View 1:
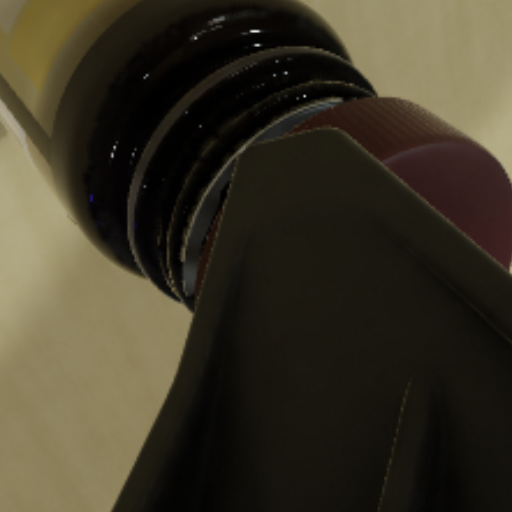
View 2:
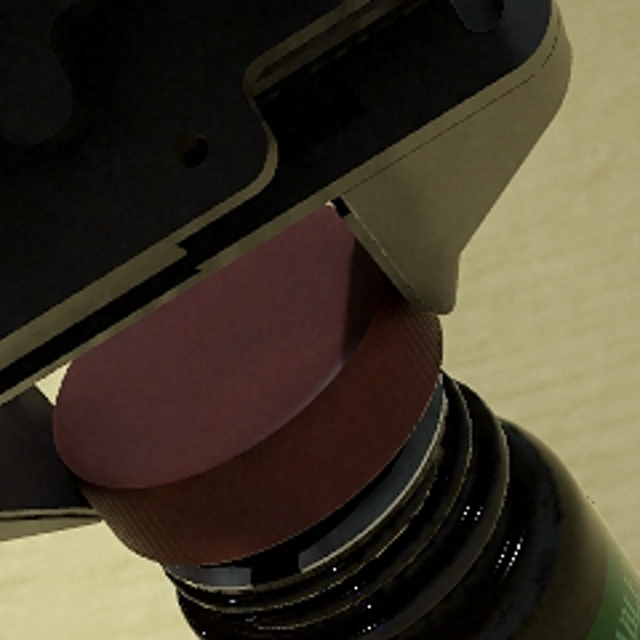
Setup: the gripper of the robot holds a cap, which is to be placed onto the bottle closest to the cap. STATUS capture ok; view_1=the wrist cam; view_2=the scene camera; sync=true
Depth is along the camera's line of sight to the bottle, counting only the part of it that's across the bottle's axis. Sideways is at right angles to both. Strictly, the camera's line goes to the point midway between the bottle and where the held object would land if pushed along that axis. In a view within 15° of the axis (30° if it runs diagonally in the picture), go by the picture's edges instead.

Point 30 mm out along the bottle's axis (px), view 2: [139, 253]

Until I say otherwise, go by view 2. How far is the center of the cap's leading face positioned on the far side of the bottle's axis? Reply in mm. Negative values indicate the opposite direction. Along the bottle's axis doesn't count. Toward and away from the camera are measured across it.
0.4
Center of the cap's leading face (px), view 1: [336, 247]

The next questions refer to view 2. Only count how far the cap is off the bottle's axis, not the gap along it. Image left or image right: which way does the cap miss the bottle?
Image right

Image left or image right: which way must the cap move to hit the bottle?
Image left
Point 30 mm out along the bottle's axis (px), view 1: [470, 381]
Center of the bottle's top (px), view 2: [287, 447]
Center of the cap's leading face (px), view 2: [270, 416]
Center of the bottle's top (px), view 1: [311, 229]
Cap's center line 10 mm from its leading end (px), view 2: [221, 350]
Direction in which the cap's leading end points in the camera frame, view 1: [-0.55, -0.41, 0.73]

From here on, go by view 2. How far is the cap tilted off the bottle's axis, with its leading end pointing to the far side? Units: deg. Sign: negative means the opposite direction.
-3.0

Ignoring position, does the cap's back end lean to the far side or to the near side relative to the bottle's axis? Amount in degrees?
Far side, 3.0°
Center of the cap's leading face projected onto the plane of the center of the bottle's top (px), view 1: [316, 228]
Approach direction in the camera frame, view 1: [-0.52, -0.45, 0.73]
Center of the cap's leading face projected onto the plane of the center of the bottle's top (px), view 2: [290, 442]

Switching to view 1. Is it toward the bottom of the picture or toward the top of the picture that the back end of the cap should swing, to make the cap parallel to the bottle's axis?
Down

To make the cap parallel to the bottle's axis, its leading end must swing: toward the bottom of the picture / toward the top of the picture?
Up

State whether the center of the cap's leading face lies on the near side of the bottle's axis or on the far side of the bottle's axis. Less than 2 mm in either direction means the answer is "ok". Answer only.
ok
